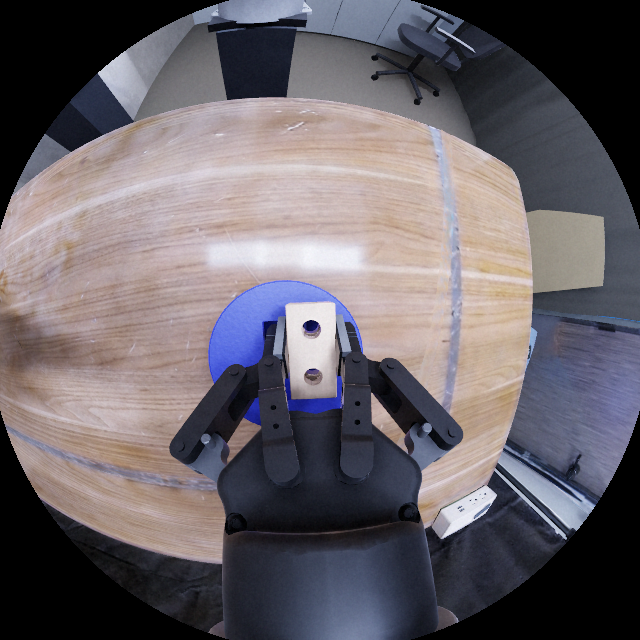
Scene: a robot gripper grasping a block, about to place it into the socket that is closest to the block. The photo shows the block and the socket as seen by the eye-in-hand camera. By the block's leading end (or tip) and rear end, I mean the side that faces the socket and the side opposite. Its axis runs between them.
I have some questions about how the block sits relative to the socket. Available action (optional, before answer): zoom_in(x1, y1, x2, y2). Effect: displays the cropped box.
zoom_in(210, 230, 410, 430)
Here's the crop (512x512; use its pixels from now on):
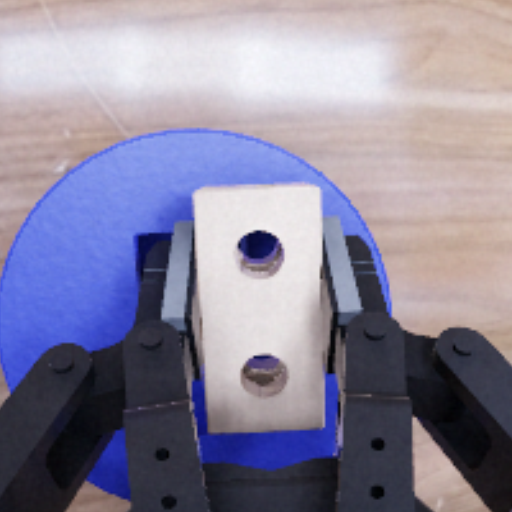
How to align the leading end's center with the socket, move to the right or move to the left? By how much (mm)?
Left, 22 mm
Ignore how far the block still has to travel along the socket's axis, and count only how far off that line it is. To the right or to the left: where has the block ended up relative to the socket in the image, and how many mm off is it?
To the right, 22 mm
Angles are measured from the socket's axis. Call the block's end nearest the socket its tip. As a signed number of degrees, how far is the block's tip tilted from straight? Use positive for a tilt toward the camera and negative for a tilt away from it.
-3°
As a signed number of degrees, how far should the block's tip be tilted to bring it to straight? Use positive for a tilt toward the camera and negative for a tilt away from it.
+3°
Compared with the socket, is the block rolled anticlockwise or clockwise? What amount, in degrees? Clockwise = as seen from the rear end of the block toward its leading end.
Clockwise, 1 degree
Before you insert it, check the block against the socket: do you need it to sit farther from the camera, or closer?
Farther
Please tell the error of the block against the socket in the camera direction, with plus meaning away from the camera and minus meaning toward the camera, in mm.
-7 mm
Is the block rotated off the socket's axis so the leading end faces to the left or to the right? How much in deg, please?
Right, 7 degrees
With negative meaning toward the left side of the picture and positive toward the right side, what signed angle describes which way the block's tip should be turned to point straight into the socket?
-7°
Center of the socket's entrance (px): (197,338)
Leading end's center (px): (258,290)
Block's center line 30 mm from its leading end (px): (261,317)
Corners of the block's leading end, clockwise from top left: (202,186), (307,182), (311,386), (213,391)
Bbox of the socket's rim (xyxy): [133, 227, 256, 438]
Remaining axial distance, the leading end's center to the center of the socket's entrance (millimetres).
Can't tell exactly at this size: about 0 to 16 mm. A closer look would help.
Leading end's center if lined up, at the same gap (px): (197,341)
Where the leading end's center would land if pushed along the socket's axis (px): (256,288)
